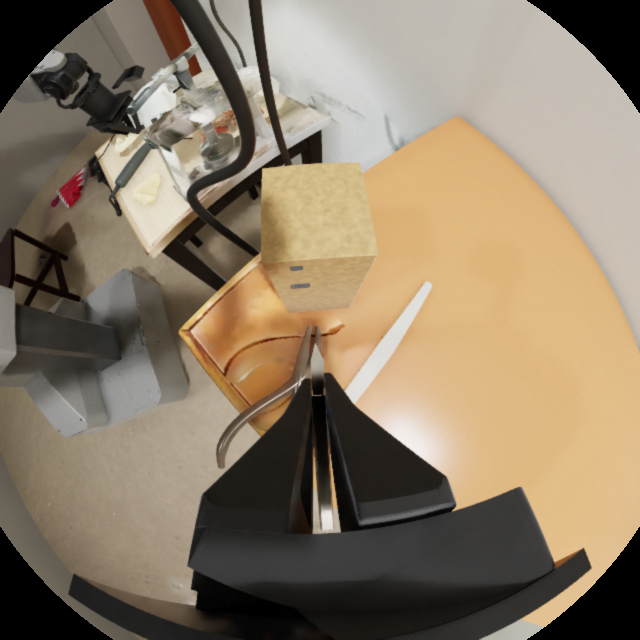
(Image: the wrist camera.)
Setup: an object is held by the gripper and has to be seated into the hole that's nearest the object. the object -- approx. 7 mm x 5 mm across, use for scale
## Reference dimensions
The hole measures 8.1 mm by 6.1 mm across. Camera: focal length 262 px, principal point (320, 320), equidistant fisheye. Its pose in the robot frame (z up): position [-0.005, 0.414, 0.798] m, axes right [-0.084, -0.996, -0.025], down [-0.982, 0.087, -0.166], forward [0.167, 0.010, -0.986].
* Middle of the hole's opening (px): (300, 286)
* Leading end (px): (315, 342)
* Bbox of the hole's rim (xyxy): [291, 283, 309, 288]
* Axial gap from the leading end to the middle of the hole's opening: 27.4 mm
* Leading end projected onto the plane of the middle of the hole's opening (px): (310, 285)

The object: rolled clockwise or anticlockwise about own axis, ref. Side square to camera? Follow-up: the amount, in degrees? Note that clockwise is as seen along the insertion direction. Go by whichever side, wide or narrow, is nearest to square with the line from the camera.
Unclear from this view: probably between 19° clockwise and 12° anticlockwise. A closer look or another angle would help.

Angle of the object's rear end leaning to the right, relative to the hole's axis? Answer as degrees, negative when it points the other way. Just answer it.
-1

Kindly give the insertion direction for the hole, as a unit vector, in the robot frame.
[1.00, 0.00, 0.00]

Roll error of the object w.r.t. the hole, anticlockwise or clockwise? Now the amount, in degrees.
Hard to tell from this view: somewhere between 34° clockwise and 3° clockwise. A closer look or another angle would help.

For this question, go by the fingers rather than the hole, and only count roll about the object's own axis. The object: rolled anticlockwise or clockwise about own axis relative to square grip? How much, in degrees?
Hard to tell from this view: probably between 27° clockwise and 4° anticlockwise. I'd look again from closer, or from another side.

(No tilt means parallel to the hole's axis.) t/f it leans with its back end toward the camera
false

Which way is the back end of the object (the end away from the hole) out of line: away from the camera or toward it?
Away from the camera
